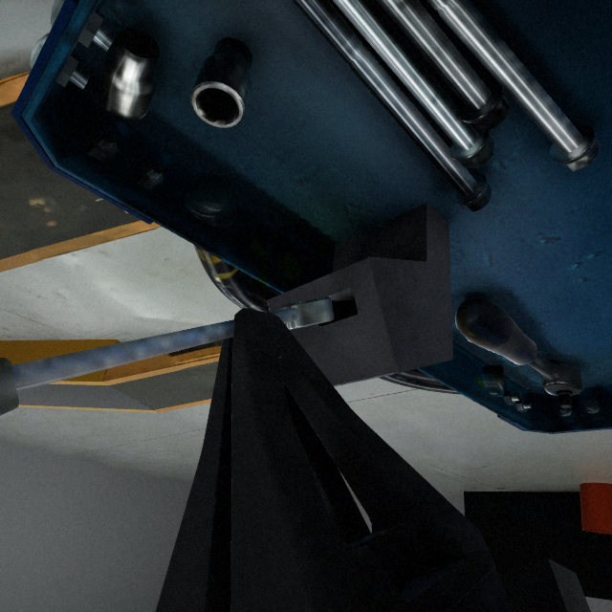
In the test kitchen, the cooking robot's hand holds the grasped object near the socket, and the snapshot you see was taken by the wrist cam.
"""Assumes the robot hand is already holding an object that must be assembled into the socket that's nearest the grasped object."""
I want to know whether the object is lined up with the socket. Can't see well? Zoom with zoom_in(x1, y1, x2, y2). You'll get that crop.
zoom_in(130, 170, 430, 470)
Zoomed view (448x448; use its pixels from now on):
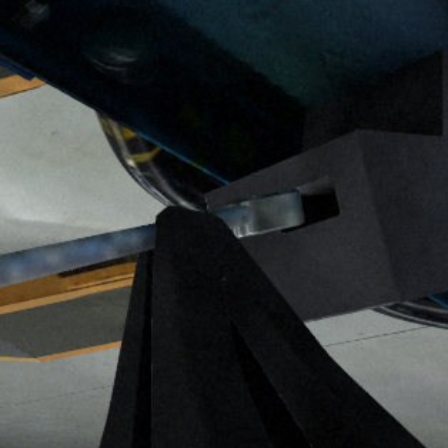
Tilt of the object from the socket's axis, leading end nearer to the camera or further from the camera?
Further
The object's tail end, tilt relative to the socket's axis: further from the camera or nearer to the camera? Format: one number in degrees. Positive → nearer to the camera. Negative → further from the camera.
12
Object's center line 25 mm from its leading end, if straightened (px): (203, 212)
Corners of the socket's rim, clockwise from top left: (273, 196), (330, 174), (340, 214), (281, 234)
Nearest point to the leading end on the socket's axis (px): (282, 206)
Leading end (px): (282, 208)
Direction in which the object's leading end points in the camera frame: [0.49, -0.10, 0.86]
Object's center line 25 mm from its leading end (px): (224, 221)
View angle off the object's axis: 29°
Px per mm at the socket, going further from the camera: 3.2
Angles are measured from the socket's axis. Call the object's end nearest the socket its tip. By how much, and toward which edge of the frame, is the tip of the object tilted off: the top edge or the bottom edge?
5° toward the top edge
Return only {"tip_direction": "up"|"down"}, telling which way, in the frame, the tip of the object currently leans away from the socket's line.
{"tip_direction": "up"}
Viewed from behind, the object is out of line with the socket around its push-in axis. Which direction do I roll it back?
Counterclockwise
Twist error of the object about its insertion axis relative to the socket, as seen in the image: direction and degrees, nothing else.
clockwise 8°
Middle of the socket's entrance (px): (305, 205)
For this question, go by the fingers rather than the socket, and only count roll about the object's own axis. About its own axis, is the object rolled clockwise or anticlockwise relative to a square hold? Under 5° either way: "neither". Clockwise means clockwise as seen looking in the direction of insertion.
Clockwise
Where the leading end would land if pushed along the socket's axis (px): (305, 207)
